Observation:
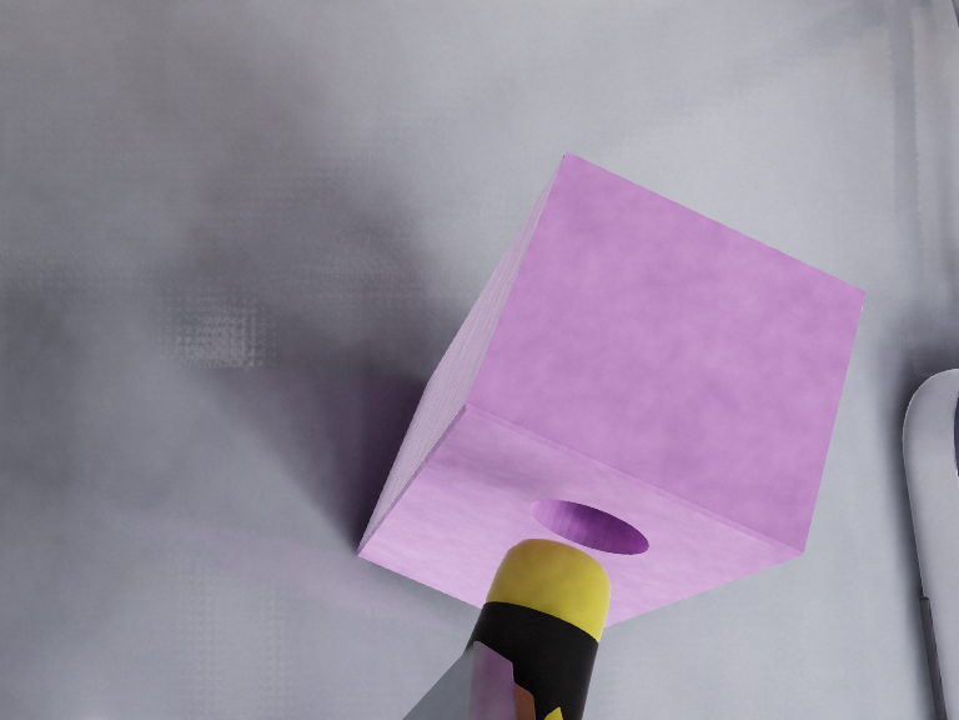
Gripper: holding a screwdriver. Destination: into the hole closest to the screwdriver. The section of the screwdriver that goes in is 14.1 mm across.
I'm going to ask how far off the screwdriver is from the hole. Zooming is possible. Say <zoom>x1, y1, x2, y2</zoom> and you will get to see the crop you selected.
<zoom>480, 370, 780, 670</zoom>
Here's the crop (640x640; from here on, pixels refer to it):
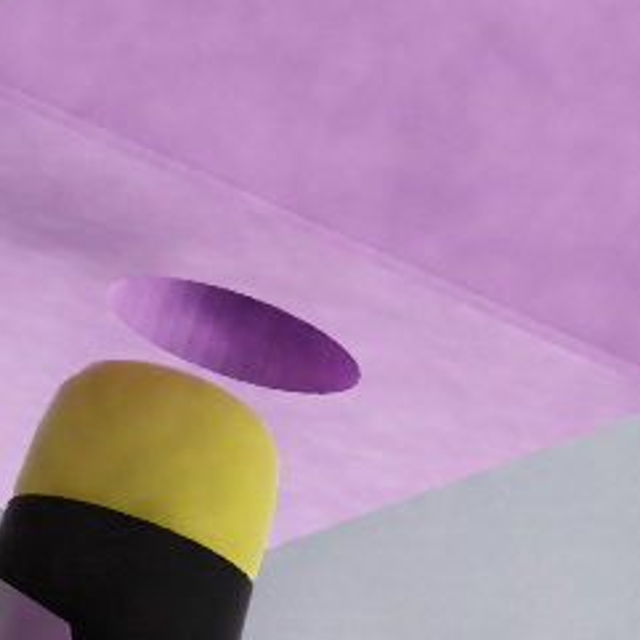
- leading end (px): (181, 383)
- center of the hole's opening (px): (231, 336)
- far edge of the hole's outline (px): (218, 374)
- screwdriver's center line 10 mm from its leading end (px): (125, 559)
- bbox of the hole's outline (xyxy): [107, 276, 360, 394]
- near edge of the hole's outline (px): (246, 295)
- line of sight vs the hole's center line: 72°
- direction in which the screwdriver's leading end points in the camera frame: [0.33, -0.85, 0.41]
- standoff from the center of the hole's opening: 6 mm
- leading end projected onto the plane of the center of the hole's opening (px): (214, 286)
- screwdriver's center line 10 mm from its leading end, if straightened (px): (123, 558)
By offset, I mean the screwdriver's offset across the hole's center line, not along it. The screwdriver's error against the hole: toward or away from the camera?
Toward
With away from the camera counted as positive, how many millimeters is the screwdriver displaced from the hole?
-7 mm
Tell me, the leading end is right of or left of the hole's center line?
left
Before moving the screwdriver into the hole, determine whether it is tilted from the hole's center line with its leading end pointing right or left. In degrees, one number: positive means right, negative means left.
-1
